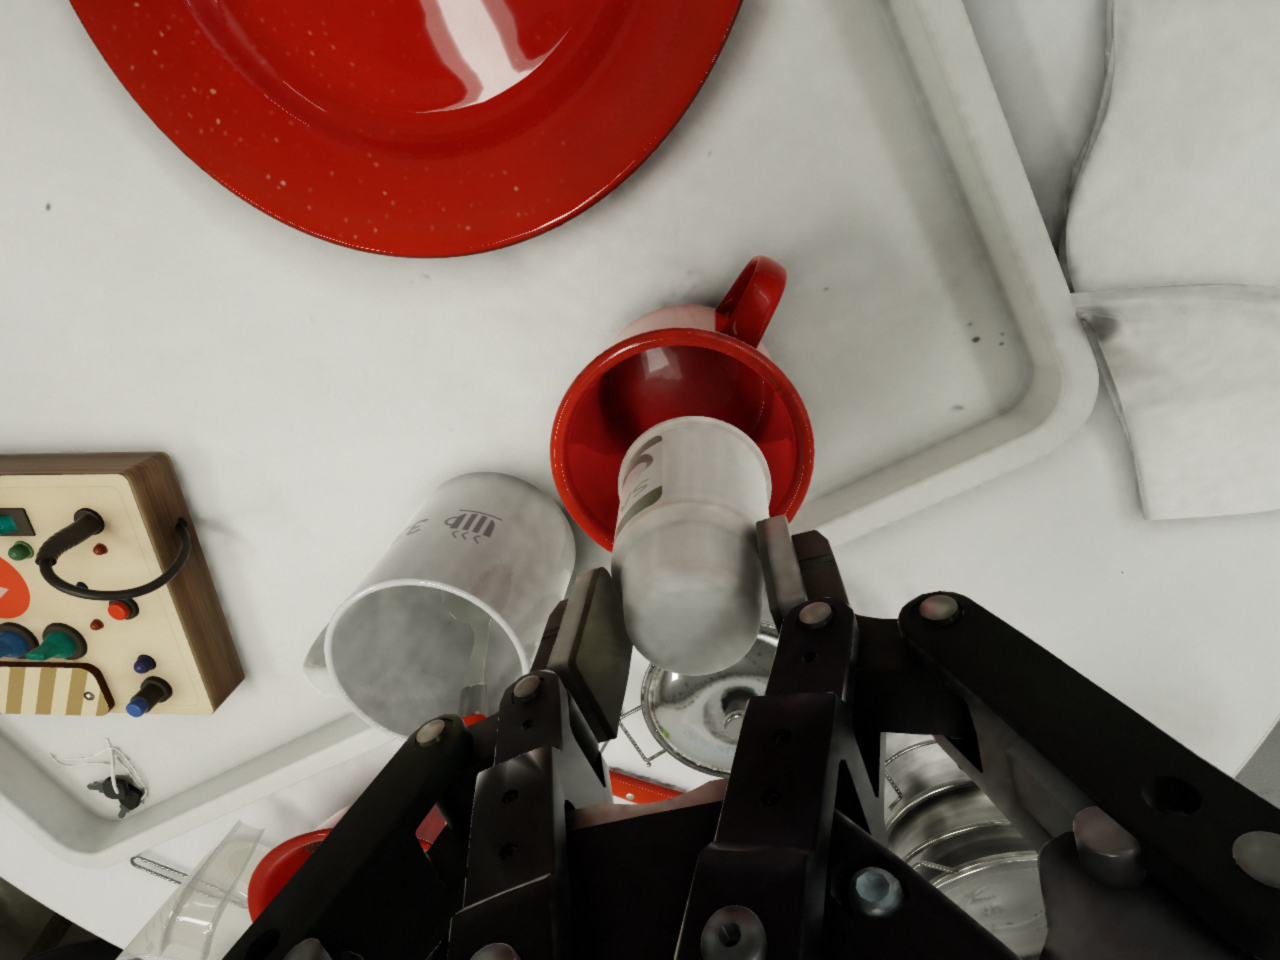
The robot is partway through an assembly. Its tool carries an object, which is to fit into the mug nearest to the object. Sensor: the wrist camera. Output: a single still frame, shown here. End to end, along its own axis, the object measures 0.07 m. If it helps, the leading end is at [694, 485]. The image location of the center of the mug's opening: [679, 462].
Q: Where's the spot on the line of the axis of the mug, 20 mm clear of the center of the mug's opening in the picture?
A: [677, 486]
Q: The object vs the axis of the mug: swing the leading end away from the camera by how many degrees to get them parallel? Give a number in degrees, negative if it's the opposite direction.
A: +1.7
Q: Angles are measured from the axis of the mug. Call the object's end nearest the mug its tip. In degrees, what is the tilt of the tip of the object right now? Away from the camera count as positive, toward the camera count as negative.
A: -1.7°
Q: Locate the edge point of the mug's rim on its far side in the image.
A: [673, 565]
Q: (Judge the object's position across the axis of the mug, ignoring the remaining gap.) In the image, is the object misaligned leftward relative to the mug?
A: No
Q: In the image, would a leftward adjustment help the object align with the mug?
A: Yes
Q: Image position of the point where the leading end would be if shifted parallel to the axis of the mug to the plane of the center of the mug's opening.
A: [695, 447]
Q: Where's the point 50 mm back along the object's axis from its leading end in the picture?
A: [692, 577]
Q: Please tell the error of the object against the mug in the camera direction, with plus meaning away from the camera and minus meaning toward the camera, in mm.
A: -5.9 mm
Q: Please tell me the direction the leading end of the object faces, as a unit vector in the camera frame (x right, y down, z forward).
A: [0.08, -0.43, 0.90]
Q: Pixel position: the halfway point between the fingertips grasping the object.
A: [693, 575]
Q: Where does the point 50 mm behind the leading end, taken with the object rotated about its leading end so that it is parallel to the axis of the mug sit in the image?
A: [690, 572]
